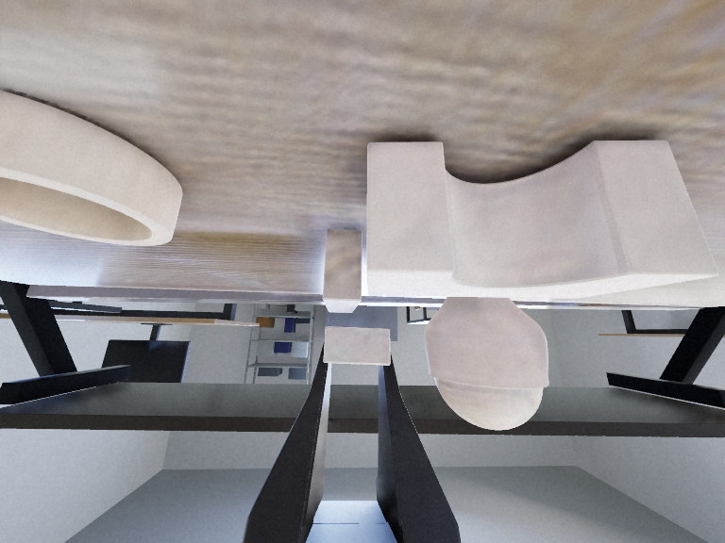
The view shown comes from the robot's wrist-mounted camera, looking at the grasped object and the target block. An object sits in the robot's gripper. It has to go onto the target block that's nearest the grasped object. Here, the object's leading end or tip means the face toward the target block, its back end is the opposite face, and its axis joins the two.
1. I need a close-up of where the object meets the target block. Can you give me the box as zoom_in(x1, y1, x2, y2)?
zoom_in(310, 280, 420, 390)
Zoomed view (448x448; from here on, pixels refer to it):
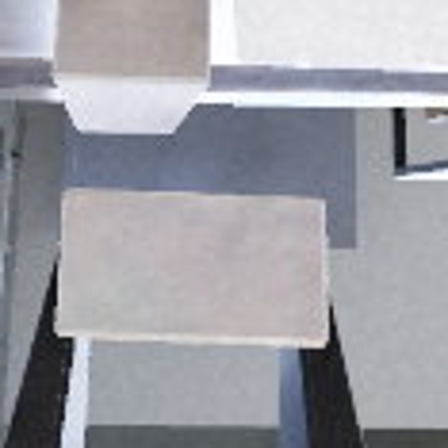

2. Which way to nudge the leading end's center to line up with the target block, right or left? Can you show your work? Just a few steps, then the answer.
Leading end at (188, 211), target block at (127, 113)
Gap along the axis ≈ 11.4 mm
Pushed straight on, it lands at (191, 127)
Its miss has a component of 64.1 px right
Scale that way ≈ 7.56 px/mm
Offset = 64.1 / 7.56 = 8.5 mm
Answer: left

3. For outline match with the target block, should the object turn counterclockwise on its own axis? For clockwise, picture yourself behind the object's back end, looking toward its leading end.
no

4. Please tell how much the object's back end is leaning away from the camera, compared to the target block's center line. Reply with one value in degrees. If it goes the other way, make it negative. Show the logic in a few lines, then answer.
If it were straight, the object would be seen about 90° from end-on
It's seen about 86° from end-on
Its back end leans 90 - 86 = 4° toward the camera, so its leading end points away from the camera
Answer: -4

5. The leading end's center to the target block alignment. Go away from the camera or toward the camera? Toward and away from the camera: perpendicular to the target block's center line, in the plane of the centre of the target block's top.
toward

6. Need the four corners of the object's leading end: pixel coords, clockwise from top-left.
(57, 186), (326, 198), (272, 226), (100, 219)

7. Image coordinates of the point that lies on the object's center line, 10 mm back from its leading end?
(185, 287)

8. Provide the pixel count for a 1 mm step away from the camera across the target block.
0.8

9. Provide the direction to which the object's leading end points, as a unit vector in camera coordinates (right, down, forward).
[0.04, -0.95, 0.31]
